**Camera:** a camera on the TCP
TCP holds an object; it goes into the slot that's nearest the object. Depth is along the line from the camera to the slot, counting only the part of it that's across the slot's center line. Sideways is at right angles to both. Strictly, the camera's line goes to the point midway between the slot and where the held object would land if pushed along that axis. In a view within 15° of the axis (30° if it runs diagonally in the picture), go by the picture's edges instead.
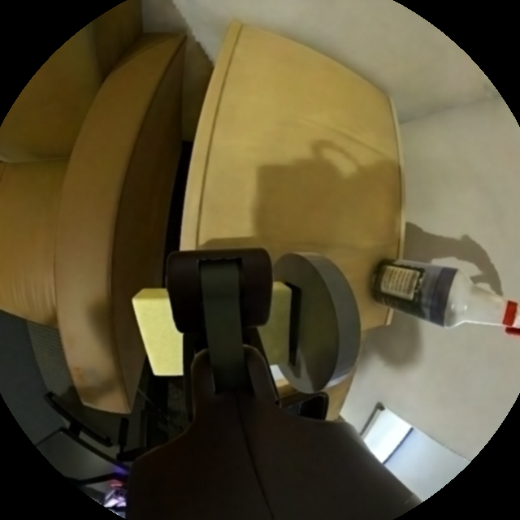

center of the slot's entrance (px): [290, 325]
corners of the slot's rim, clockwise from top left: [284, 280], [301, 288], [295, 367], [280, 352]
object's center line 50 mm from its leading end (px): [224, 331]
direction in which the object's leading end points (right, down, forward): [0.97, -0.05, 0.25]
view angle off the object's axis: 70°
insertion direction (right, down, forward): [0.94, -0.03, 0.35]
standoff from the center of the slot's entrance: 4.8 mm
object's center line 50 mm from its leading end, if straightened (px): [225, 332]

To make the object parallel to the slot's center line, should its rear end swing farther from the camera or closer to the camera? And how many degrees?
closer, 6°

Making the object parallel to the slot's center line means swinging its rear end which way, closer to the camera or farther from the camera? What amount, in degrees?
closer, 6°

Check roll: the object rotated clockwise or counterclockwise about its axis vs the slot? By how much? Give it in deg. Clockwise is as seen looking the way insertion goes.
clockwise, 1°

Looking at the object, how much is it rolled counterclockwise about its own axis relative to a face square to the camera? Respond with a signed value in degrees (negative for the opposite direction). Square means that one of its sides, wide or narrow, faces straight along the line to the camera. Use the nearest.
-29
